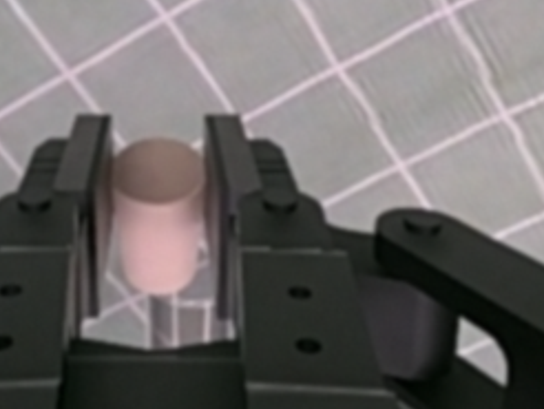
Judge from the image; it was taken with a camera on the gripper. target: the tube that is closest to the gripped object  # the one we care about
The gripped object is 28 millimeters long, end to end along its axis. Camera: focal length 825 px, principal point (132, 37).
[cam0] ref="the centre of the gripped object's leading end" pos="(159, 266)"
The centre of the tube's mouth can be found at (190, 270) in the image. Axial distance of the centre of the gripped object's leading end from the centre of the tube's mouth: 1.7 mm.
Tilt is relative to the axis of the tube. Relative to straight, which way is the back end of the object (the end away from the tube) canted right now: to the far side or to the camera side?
Camera side
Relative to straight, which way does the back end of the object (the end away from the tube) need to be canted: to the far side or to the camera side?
Far side
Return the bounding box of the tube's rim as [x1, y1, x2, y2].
[150, 243, 231, 299]
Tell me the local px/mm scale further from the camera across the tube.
3.3
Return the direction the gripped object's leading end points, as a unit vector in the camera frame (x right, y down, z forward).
[0.03, 0.83, 0.56]
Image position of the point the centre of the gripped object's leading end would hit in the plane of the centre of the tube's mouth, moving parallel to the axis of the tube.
(159, 272)
